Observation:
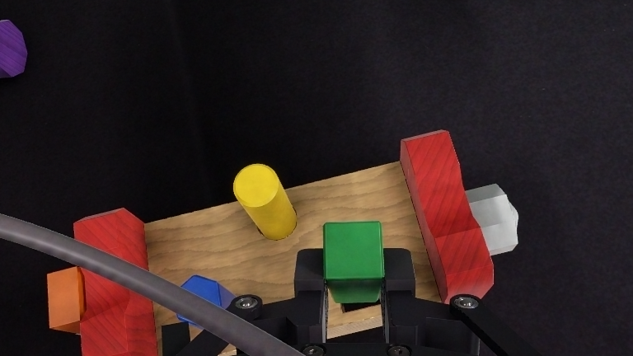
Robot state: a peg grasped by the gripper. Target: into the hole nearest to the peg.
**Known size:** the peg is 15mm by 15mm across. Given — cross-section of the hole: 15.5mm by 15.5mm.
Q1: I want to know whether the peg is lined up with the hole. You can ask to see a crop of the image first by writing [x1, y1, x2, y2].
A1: [280, 216, 420, 356]
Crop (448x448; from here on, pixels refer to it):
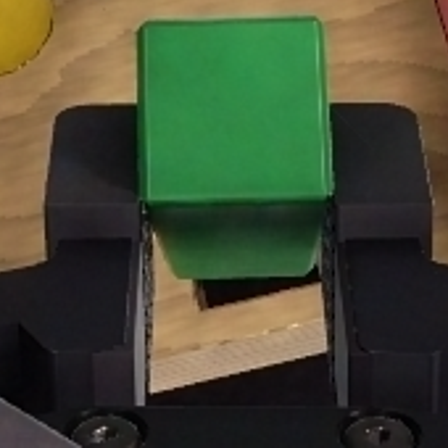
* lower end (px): (238, 206)
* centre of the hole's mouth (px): (247, 230)
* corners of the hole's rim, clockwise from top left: (169, 182), (295, 151), (328, 280), (198, 311)
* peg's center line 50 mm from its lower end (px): (233, 117)
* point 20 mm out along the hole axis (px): (238, 196)
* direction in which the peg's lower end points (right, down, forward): [0.07, 0.31, 0.95]

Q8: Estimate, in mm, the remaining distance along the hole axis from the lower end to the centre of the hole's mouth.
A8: Unclear when looking along the axis: about 18 to 42 mm. A look from the side would help.
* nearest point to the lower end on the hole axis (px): (235, 186)
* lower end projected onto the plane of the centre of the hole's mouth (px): (250, 248)
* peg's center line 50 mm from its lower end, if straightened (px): (205, 85)

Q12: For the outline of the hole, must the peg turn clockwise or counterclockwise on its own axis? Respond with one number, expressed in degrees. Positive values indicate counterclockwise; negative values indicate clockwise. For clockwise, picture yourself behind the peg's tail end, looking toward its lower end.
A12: 12

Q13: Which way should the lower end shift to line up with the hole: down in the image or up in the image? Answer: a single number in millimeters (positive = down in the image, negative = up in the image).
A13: -2

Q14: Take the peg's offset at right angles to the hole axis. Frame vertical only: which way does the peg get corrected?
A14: Toward the top

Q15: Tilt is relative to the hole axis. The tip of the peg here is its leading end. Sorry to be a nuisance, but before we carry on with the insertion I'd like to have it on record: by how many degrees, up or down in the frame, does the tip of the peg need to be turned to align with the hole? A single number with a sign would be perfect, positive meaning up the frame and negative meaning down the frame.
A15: -3°

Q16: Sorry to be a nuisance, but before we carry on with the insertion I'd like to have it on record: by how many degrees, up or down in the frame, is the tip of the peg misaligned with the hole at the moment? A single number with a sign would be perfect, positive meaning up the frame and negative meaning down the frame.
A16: +3°

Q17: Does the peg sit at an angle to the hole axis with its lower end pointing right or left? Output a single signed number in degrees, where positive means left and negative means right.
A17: 3

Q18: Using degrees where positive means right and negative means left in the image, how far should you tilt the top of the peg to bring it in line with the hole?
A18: -3°
